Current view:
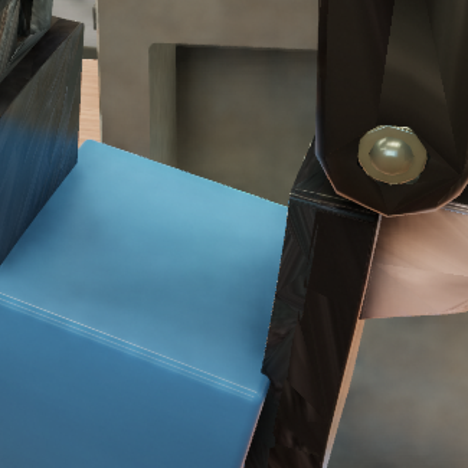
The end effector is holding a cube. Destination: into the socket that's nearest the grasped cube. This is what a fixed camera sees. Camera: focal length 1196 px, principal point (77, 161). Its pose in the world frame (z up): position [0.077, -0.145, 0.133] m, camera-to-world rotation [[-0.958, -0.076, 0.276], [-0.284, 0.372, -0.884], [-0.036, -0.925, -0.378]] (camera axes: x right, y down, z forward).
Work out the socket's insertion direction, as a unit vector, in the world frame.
[0.00, -1.00, 0.00]

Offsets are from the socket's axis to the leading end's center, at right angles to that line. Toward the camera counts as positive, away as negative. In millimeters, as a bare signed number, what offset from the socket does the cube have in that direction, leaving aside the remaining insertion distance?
-1.7

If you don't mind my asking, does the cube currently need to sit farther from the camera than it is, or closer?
closer

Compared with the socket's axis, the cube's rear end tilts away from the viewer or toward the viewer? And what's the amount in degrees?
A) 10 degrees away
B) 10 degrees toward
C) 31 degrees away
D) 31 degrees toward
A

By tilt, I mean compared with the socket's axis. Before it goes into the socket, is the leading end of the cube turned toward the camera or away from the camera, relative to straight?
toward

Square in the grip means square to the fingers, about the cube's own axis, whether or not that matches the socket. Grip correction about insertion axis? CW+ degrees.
-6°

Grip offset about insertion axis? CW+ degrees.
+6°

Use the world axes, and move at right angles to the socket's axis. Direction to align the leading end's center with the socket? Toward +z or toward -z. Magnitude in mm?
+z, 0.2 mm

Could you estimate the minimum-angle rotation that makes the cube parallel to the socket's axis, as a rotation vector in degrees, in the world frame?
[8, 0, 6]

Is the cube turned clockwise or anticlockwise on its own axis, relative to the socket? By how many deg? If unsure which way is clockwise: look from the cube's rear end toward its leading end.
clockwise, 14 degrees

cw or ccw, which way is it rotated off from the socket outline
cw

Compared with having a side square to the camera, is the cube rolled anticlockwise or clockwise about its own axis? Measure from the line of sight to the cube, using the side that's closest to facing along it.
anticlockwise

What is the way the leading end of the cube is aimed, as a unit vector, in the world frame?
[-0.11, -0.98, 0.14]

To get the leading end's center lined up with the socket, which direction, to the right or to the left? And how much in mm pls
right, 4.4 mm

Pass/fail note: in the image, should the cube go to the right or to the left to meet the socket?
To the right
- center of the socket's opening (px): (266, 163)
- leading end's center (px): (182, 275)
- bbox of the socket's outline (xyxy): [148, 41, 397, 282]
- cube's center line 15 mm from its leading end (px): (139, 355)
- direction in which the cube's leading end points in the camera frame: [0.38, -0.49, 0.79]
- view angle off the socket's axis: 24 degrees
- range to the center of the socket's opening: 17.2 cm
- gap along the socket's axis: 35.8 mm
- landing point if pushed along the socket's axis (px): (233, 161)
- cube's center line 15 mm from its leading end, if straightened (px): (152, 340)
